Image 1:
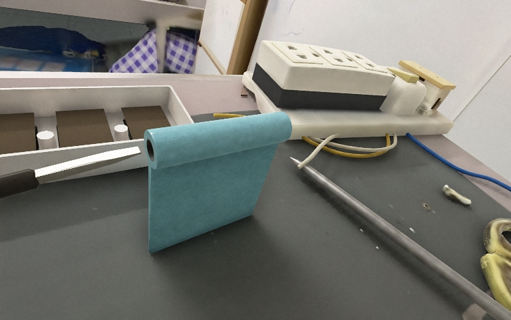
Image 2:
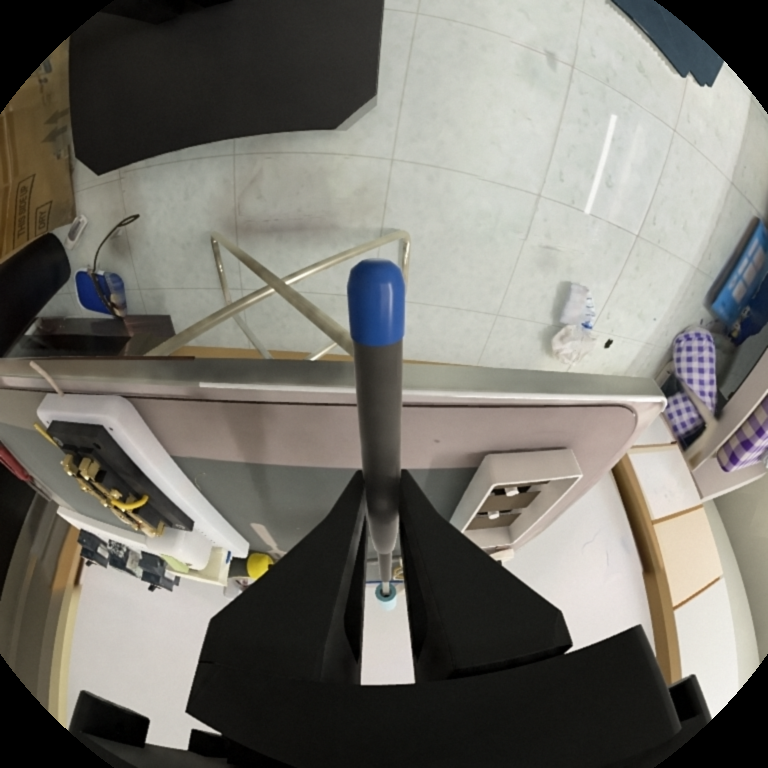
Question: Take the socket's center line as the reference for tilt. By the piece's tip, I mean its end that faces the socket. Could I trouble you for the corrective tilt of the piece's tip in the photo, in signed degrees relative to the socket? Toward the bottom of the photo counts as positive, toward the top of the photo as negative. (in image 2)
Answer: -8°
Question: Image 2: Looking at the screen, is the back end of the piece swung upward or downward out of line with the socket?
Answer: upward
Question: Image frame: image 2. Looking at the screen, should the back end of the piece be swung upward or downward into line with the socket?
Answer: downward
